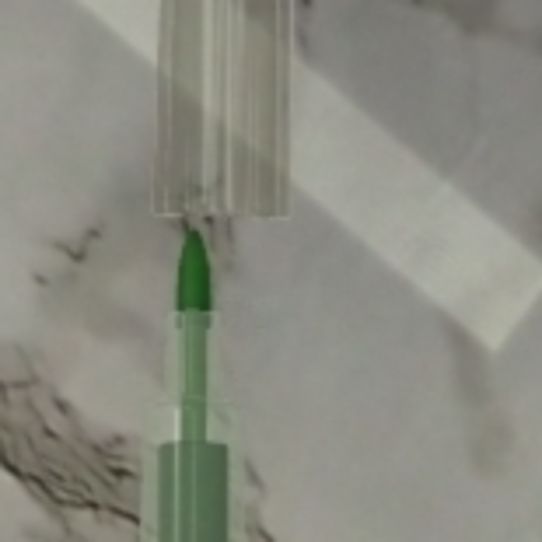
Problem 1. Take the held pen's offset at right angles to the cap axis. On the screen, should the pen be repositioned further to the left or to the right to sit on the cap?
It should be repositioned further to the right.
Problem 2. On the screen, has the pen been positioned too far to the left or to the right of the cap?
It has been positioned too far to the left.
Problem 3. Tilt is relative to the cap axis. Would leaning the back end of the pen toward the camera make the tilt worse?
Yes
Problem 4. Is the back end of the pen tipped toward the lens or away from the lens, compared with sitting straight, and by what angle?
Toward the lens, 10.5°
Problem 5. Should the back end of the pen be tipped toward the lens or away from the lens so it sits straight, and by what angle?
Away from the lens, 10.5°
